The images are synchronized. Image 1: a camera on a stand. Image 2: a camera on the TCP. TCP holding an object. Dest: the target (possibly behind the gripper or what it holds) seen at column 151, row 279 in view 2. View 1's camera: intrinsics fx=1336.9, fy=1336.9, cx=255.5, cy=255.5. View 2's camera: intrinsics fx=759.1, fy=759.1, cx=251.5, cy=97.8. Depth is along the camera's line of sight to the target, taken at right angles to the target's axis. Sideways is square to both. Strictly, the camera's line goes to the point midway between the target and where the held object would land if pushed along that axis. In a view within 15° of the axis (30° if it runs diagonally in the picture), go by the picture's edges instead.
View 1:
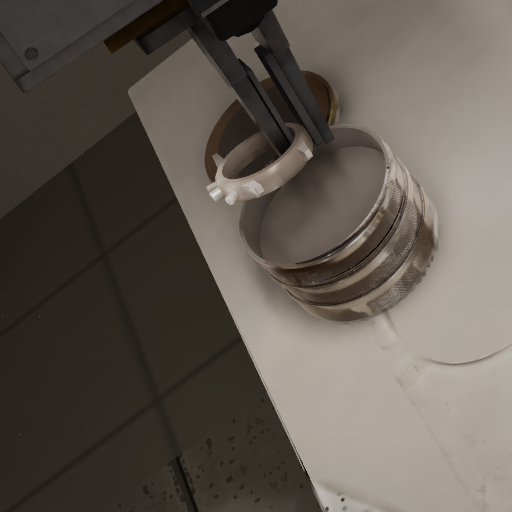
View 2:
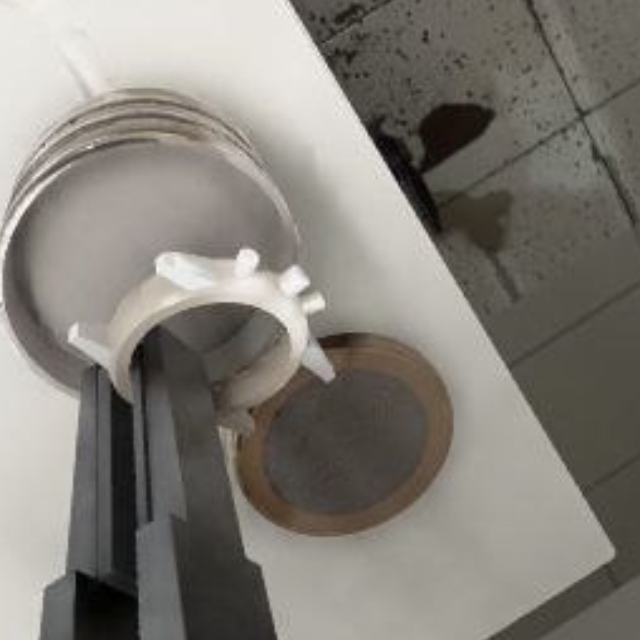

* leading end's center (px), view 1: (269, 170)
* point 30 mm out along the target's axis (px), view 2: (157, 358)

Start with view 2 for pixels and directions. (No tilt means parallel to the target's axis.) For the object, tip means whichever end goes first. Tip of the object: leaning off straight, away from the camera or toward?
Toward

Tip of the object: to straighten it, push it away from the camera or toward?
Away
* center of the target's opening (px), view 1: (312, 194)
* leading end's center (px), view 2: (205, 325)
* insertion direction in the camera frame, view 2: [-0.16, -0.26, 0.95]
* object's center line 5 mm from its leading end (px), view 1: (263, 160)

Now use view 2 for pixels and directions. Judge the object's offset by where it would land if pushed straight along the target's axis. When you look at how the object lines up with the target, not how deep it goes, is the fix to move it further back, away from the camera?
No
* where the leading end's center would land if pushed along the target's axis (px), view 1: (290, 194)
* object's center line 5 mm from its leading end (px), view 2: (208, 344)
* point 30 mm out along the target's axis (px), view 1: (271, 147)
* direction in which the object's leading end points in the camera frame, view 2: [-0.19, -0.53, 0.83]
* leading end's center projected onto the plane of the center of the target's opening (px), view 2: (198, 287)
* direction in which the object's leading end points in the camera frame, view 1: [0.50, 0.75, 0.43]
